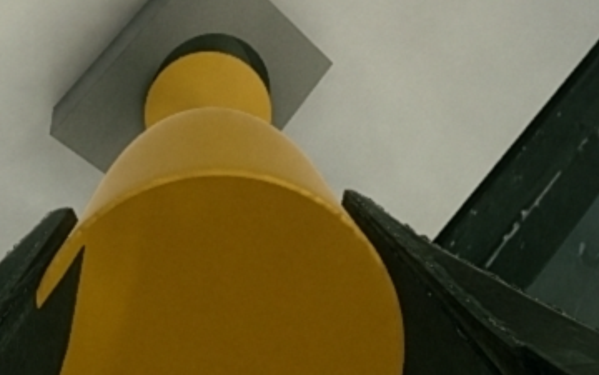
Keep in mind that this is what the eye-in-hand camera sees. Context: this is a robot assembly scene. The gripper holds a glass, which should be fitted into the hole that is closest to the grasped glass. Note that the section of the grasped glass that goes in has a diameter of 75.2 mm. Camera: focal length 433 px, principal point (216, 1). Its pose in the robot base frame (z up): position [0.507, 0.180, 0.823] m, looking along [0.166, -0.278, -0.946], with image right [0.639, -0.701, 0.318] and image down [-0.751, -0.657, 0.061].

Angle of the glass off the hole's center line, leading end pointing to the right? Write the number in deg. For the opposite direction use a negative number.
17
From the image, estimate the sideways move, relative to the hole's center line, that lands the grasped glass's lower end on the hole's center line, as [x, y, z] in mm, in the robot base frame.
[9.7, -1.4, 0.0]
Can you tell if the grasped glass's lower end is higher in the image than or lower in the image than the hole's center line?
Lower
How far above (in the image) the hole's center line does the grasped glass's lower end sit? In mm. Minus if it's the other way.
-6.2
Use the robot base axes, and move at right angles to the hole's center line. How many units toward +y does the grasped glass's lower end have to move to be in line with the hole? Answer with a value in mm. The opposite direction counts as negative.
-1.4
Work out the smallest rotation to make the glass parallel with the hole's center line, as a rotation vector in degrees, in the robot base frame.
[13, 11, 0]
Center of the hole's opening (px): (212, 96)
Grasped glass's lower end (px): (208, 113)
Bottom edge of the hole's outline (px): (212, 157)
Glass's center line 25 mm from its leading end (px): (208, 128)
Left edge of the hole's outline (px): (149, 102)
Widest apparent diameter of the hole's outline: 128 px
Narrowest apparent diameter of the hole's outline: 116 px
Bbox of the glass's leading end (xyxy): [145, 51, 270, 175]
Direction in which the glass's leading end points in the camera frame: [-0.03, -0.06, 1.00]
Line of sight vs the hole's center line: 24 deg
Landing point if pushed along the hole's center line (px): (201, 106)
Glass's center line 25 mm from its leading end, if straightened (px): (222, 128)
